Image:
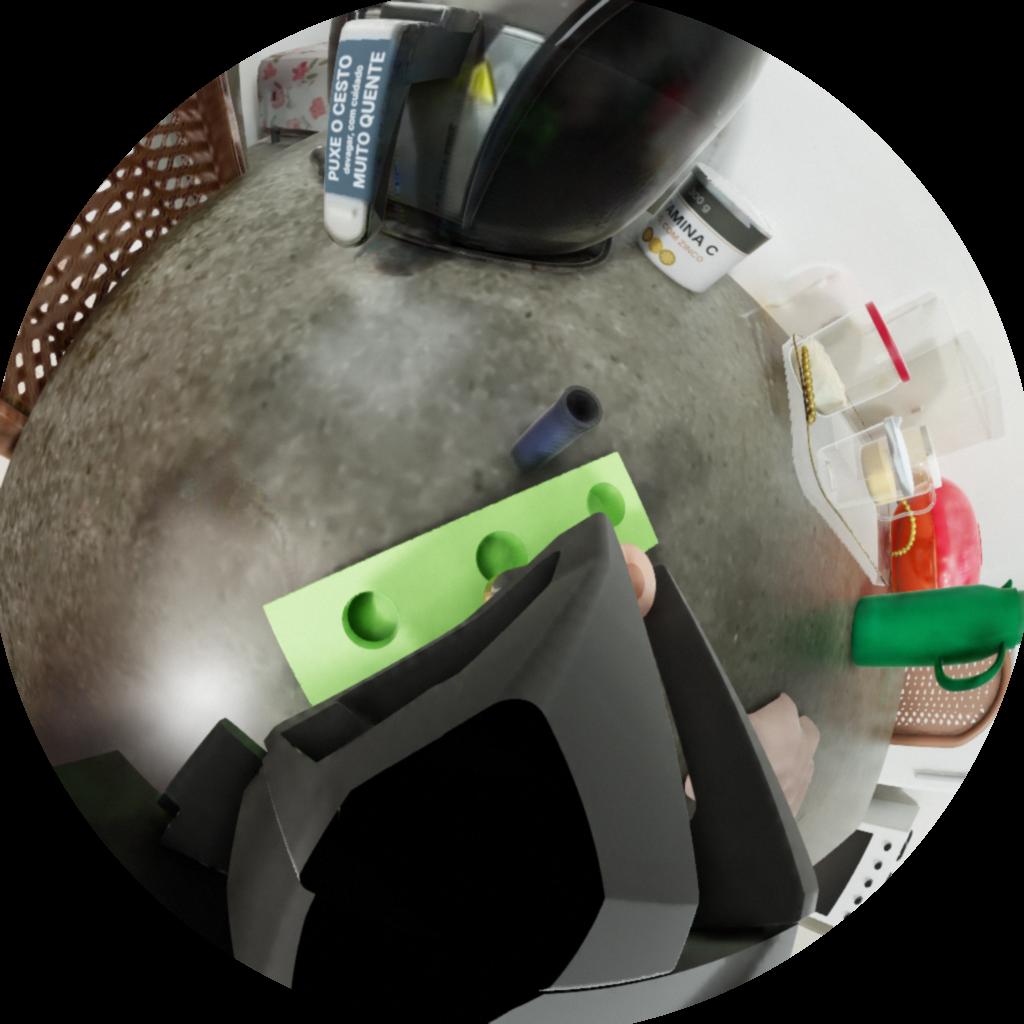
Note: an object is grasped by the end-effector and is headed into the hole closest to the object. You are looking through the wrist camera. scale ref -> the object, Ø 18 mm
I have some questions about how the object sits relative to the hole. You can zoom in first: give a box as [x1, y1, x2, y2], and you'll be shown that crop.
[410, 470, 600, 660]
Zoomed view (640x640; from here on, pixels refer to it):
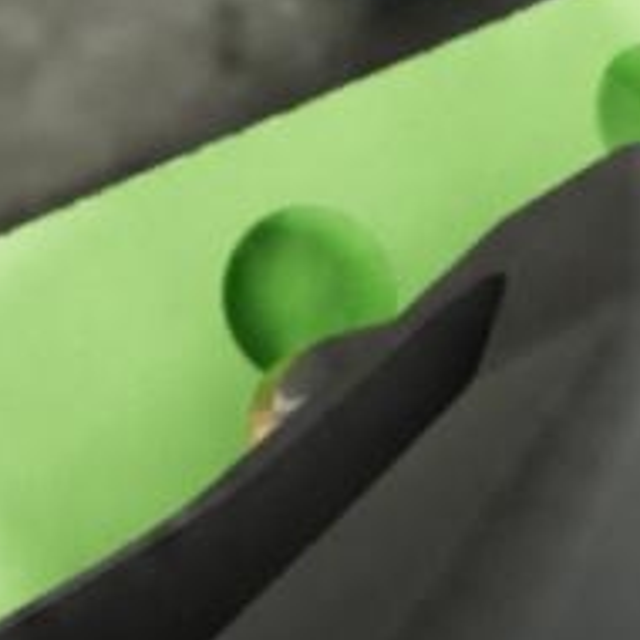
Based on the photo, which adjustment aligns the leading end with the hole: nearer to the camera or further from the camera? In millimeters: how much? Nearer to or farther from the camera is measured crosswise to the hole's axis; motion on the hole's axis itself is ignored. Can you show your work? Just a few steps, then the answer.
Leading end at (321, 430), hole at (311, 295)
Gap along the axis ≈ 8.3 mm
Pushed straight in, it lands at (297, 427)
Its miss has a component of 23.5 px nearer to the camera
Scale that way ≈ 8.98 px/mm
Offset = 23.5 / 8.98 = 2.6 mm
So: 2.6 mm further
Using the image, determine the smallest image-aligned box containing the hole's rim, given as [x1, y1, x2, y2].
[222, 204, 396, 387]
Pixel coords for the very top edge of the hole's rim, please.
(305, 204)
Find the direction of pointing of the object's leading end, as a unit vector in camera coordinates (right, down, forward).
[-0.46, 0.25, 0.85]
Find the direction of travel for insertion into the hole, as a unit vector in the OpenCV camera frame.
[-0.33, 0.19, 0.92]
